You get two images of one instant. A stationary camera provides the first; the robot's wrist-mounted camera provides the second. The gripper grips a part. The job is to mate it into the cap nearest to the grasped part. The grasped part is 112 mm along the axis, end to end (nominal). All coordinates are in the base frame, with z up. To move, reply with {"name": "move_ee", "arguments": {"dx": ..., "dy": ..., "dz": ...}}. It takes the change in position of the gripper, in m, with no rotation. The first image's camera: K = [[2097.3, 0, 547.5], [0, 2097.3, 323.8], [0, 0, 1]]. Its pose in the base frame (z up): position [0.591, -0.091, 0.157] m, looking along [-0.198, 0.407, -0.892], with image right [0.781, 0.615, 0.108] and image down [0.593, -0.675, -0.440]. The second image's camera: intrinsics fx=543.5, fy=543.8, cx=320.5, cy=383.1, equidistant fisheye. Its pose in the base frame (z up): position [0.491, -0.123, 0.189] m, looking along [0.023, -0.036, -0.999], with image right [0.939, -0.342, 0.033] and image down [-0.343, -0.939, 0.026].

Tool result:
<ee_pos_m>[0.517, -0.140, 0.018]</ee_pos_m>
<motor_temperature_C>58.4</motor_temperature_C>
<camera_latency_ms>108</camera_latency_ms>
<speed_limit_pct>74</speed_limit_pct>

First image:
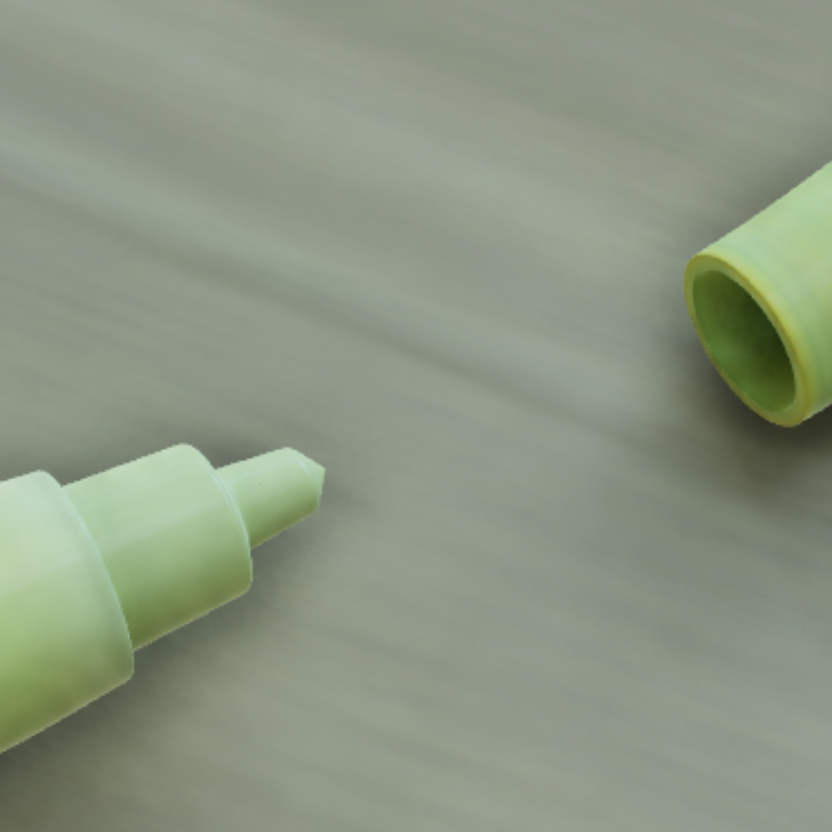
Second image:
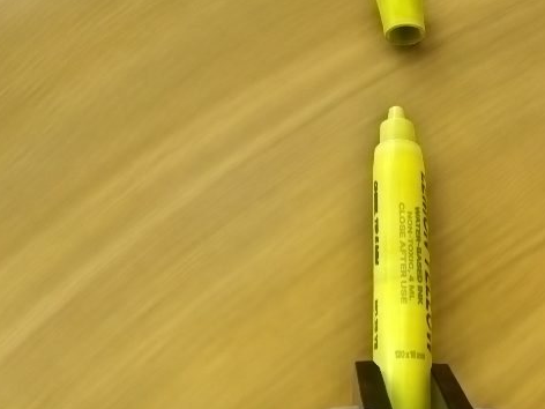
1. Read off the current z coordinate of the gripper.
0.018 m

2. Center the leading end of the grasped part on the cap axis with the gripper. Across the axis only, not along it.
{"name": "move_ee", "arguments": {"dx": 0.007, "dy": -0.002, "dz": -0.003}}

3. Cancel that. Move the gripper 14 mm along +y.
{"name": "move_ee", "arguments": {"dx": 0.000, "dy": 0.014, "dz": 0.000}}
